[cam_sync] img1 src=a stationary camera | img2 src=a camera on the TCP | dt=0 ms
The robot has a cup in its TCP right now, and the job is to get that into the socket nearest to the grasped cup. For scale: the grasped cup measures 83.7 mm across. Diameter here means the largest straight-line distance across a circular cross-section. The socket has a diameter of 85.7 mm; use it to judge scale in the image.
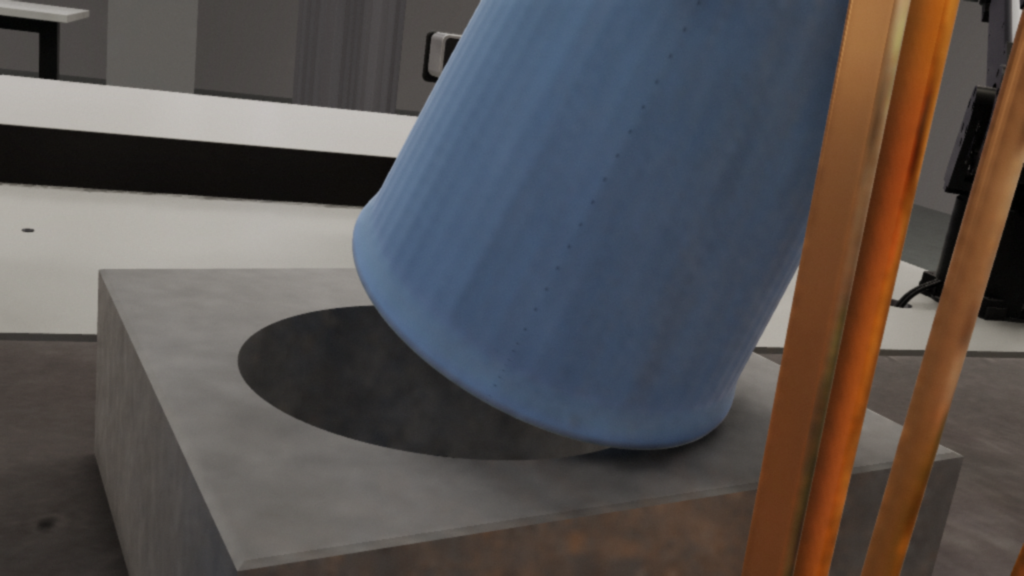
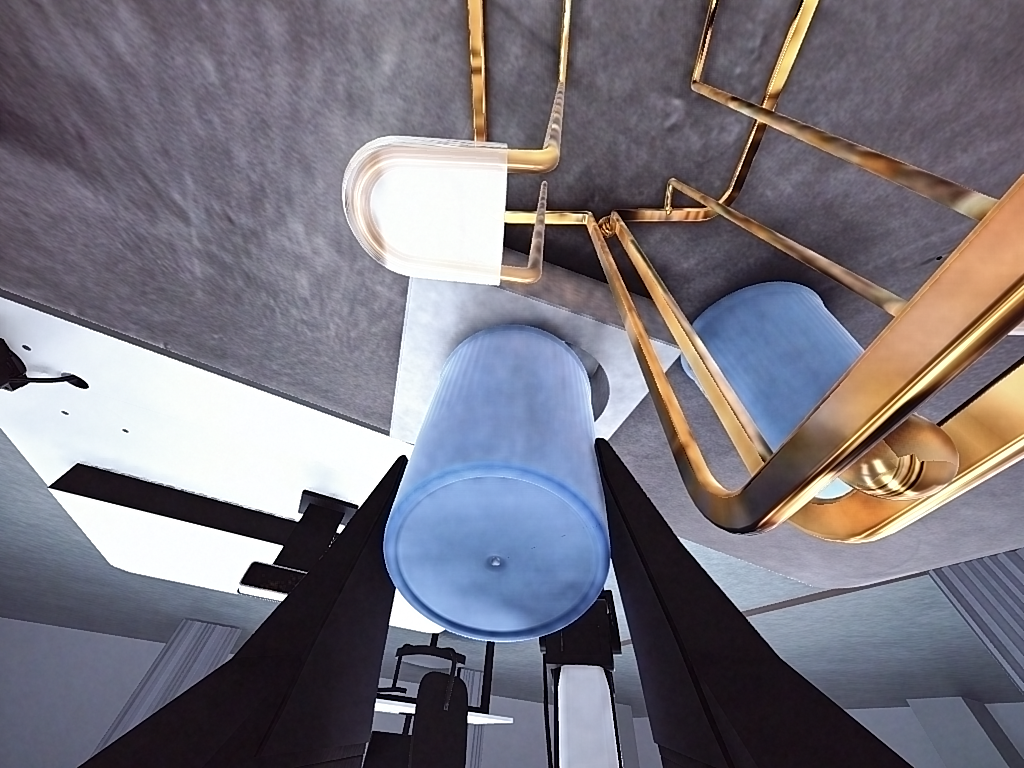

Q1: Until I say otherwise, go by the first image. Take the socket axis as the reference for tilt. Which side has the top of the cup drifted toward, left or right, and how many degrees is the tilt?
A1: Right, 16°
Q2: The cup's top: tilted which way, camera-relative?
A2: Toward the camera.
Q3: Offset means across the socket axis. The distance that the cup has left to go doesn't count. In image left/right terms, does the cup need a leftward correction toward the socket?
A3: Yes
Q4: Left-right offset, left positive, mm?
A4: -17 mm
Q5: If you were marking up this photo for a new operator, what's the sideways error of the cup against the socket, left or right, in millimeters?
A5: Right, 17 mm
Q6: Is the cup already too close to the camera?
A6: No
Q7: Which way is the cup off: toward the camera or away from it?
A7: Away from the camera, 2 mm.
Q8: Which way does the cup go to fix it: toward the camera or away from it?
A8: Toward the camera, 2 mm.
